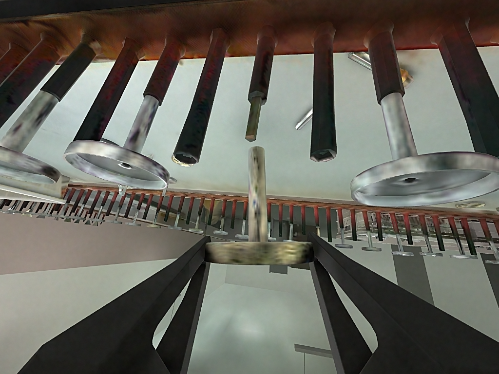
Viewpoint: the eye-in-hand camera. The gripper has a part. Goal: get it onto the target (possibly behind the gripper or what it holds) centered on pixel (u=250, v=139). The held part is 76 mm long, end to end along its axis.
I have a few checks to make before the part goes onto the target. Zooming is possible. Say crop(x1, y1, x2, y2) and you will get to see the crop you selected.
crop(200, 120, 300, 220)
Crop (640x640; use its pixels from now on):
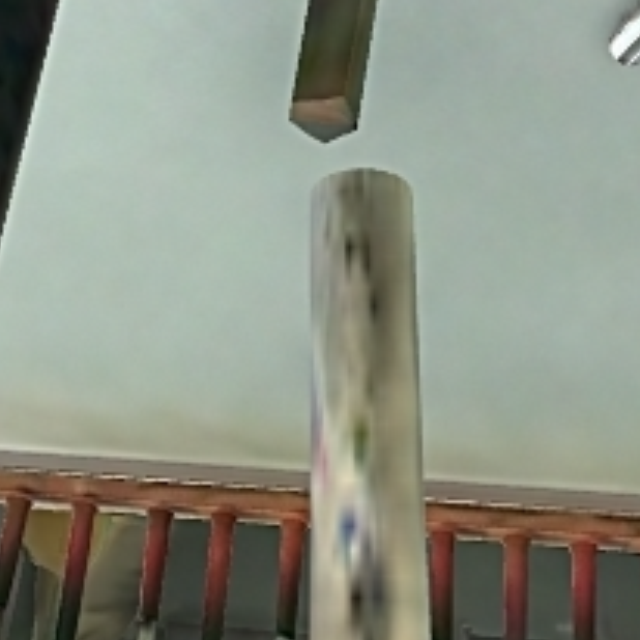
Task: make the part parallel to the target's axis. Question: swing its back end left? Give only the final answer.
Yes
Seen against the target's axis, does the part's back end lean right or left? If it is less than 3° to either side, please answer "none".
Right
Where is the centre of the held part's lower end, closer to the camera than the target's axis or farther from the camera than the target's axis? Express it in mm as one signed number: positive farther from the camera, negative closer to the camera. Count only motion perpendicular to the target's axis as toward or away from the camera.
4.4
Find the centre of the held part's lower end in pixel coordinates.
(361, 197)
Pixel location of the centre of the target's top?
(323, 122)
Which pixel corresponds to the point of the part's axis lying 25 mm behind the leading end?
(364, 392)
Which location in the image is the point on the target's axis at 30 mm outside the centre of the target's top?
(295, 353)
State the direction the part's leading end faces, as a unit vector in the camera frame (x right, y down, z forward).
[0.00, -0.95, 0.33]
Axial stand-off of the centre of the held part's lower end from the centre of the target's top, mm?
6.7 mm
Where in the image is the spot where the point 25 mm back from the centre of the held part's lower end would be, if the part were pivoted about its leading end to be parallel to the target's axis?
(340, 389)
